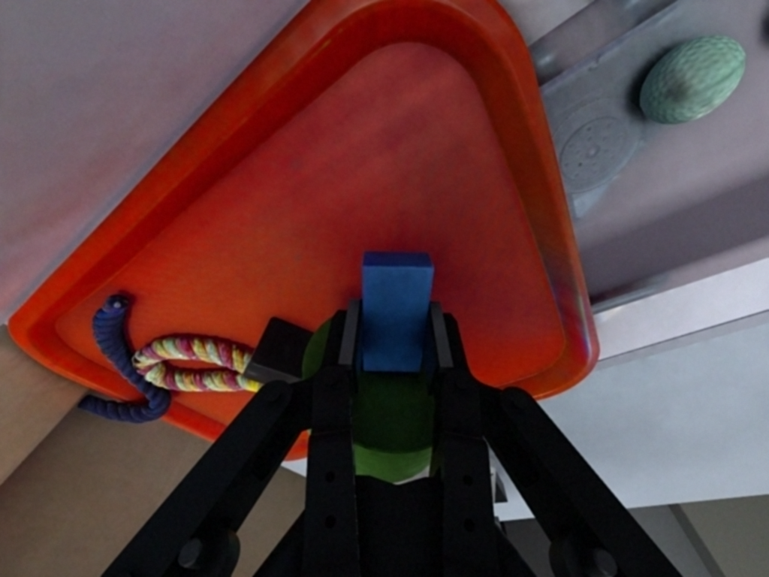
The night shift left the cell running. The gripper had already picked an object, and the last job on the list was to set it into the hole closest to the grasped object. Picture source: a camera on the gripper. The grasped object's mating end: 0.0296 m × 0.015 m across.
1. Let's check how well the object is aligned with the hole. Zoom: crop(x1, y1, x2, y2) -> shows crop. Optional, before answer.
crop(290, 190, 490, 390)
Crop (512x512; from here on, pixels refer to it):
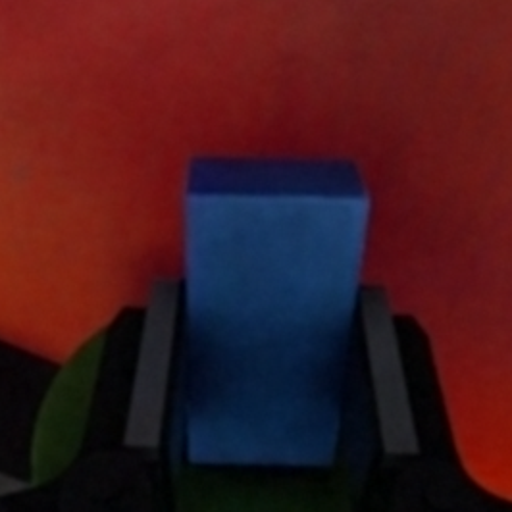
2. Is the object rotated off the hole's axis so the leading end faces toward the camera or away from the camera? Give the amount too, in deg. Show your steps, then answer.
If it were straight, the object would be seen about 37° from end-on
It's seen about 44° from end-on
Its tail end leans 44 - 37 = 7° away from the camera, so its leading end points toward the camera
Answer: toward, 7 degrees
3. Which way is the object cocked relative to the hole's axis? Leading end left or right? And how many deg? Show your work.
Leading end at [259, 439]
50 mm back along its center line: [271, 232]
If it were straight, that would be at [313, 260]
The difference has a component of 49.0 px left
At about 5.89 px/mm, that's 49.0 / 5.89 = 8.3 mm
Its tail end leans asin(8.3 / 50) = 10° that way, so its leading end points right
Answer: right, 10 degrees
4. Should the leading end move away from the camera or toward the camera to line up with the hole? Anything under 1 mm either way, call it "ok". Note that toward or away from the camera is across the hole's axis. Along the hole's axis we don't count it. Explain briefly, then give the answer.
Leading end at [259, 439], hole at [255, 438]
Gap along the axis ≈ 3.3 mm
Pushed straight in, it lands at [256, 449]
Its miss has a component of 9.5 px toward the camera
Scale that way ≈ 3.85 px/mm
Offset = 9.5 / 3.85 = 2.5 mm
Answer: away
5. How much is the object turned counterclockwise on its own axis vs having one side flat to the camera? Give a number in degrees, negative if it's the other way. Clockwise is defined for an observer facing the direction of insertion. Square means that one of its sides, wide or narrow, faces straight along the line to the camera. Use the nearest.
3
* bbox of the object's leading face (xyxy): [186, 412, 333, 469]
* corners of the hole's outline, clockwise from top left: [186, 397], [325, 416], [329, 483], [178, 463]
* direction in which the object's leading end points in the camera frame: [-0.03, 0.86, 0.51]
